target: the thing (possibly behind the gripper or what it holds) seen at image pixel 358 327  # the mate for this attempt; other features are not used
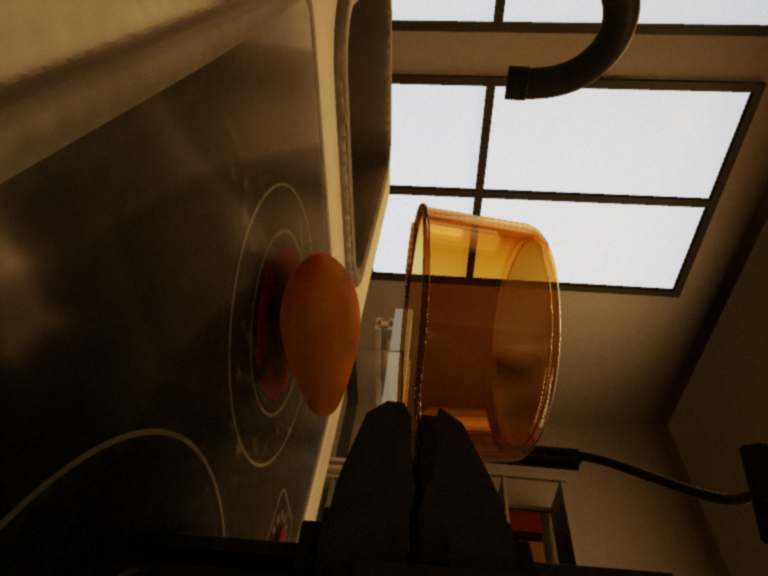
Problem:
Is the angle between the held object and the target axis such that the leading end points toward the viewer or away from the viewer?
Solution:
toward
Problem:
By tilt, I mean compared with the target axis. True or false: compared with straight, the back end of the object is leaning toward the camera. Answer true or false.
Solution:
false
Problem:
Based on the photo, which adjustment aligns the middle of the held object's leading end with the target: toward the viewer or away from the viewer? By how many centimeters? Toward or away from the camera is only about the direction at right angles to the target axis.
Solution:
Unclear from this view: somewhere between 0.8 cm toward and 0.3 cm away. A closer look or another angle would help.
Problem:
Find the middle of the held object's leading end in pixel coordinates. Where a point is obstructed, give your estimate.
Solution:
(408, 331)
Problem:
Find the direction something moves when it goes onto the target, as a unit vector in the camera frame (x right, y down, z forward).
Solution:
[-0.99, -0.06, 0.09]
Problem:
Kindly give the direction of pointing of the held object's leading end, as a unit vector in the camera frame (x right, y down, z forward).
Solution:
[-1.00, -0.09, -0.01]
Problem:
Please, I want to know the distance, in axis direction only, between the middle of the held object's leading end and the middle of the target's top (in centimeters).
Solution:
1.6
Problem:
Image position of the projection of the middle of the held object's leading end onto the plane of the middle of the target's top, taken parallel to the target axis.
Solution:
(361, 328)
